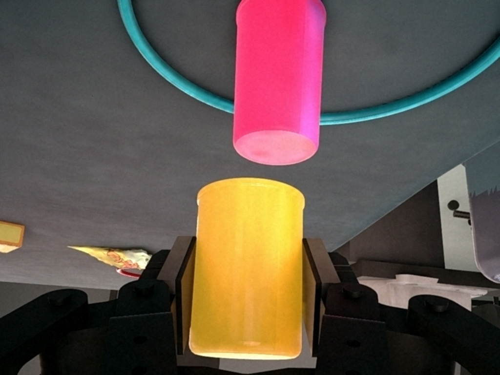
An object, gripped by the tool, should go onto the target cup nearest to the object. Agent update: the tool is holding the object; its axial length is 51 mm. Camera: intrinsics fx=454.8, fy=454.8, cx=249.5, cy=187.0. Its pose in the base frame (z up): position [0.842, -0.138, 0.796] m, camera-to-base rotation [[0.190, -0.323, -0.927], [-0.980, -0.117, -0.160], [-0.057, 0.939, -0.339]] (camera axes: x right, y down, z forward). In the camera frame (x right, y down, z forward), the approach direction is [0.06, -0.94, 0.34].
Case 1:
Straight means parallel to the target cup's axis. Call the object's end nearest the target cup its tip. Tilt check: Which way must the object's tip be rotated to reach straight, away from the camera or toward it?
The tip must be rotated 3.6° toward the camera.

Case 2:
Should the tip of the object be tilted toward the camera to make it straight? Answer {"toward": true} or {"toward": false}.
{"toward": true}

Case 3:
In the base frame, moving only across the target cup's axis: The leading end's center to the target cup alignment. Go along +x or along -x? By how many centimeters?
+x, 1.4 cm

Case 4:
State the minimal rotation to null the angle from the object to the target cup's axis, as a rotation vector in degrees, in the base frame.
[0, -4, 0]

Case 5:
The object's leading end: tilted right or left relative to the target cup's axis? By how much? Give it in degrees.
Left, 1.2°

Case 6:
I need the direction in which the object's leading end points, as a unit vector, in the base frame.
[-0.07, 0.01, -1.00]

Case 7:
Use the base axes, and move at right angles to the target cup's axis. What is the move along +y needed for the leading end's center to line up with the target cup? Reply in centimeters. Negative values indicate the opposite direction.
-0.5

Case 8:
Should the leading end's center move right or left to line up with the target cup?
Right

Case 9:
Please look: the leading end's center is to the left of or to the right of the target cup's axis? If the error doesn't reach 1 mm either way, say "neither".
Left

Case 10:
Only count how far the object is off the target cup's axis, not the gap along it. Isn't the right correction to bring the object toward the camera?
Yes

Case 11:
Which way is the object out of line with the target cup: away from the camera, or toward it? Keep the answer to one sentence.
It is out of line away from the camera.
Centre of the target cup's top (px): [275, 150]
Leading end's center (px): [250, 199]
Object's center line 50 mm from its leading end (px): [245, 351]
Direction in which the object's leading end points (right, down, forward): [0.04, -0.92, 0.40]
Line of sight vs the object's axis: 68.1°
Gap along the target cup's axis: 1.3 cm
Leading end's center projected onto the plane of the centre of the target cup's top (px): [253, 165]
